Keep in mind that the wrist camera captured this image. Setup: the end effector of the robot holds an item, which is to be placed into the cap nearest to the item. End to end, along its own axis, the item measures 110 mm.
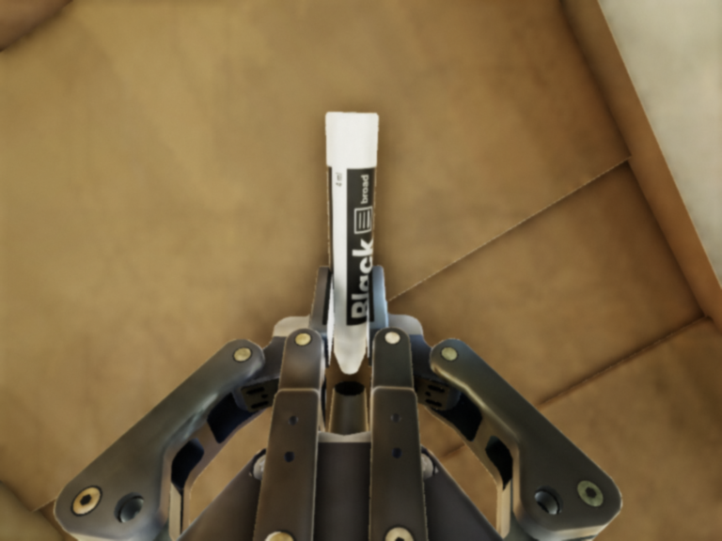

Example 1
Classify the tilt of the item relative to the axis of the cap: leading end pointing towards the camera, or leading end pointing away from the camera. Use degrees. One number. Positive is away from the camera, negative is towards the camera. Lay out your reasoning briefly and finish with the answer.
If it were straight, the item would be seen about 66° from end-on
It's seen about 52° from end-on
Its back end leans 66 - 52 = 14° towards the camera, so its leading end points away from the camera
Answer: +14
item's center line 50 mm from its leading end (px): (350, 269)
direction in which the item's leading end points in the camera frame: [-0.02, 0.92, 0.40]
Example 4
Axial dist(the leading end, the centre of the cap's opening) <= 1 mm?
no
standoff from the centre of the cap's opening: 11.0 mm
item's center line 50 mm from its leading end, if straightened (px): (352, 262)
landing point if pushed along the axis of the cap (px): (349, 390)
